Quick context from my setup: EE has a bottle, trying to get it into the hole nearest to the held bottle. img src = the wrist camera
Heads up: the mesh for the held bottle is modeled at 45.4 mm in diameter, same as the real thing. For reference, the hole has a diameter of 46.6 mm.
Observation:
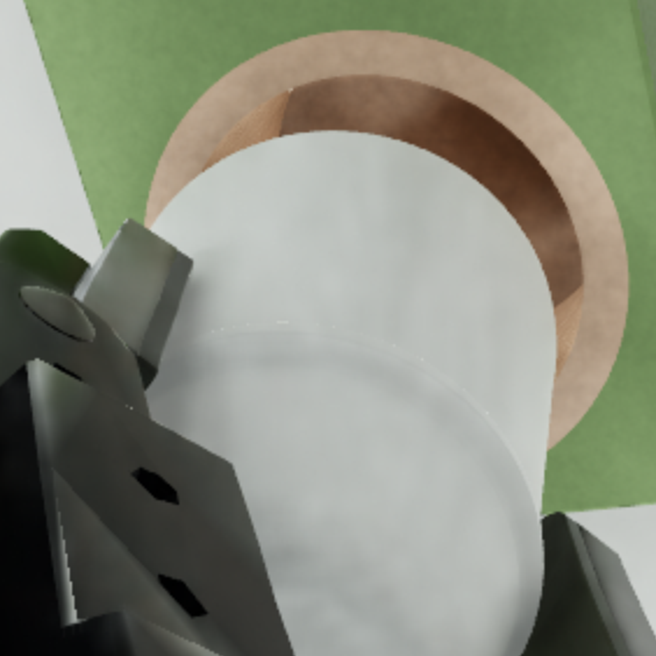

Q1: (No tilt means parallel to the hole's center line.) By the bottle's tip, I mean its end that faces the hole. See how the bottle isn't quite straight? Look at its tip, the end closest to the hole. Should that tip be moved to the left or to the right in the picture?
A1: Right

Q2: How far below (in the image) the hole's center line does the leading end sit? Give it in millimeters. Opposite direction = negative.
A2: 0.5

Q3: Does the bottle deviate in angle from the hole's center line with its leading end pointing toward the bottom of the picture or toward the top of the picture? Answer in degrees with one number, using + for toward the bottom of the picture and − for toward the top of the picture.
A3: 3

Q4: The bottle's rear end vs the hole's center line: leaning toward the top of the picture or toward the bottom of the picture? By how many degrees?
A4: Up, 3°
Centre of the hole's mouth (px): x=377, y=276
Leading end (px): x=336, y=341
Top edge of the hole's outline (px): x=381, y=75
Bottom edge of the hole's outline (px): x=372, y=457
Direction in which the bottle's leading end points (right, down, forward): [0.10, -0.37, 0.92]
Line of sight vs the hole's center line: 26°

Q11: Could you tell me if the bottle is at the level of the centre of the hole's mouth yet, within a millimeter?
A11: No
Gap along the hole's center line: 17.5 mm
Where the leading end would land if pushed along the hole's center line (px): x=377, y=280
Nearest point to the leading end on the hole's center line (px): x=336, y=336
